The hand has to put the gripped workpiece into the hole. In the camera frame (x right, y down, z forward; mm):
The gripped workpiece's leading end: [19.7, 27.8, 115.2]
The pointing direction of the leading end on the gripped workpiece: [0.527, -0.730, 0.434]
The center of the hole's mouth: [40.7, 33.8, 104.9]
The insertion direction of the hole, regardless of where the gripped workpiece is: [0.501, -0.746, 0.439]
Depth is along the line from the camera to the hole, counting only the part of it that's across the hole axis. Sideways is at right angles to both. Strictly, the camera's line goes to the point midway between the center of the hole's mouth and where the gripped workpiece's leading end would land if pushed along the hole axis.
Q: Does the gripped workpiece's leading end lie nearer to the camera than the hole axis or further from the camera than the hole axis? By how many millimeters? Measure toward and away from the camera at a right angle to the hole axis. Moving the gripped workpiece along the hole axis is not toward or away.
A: 3 mm further
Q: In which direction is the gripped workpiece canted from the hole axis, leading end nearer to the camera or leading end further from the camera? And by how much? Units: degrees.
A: 0°
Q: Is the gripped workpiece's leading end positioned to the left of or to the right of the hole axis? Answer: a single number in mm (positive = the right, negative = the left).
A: -24
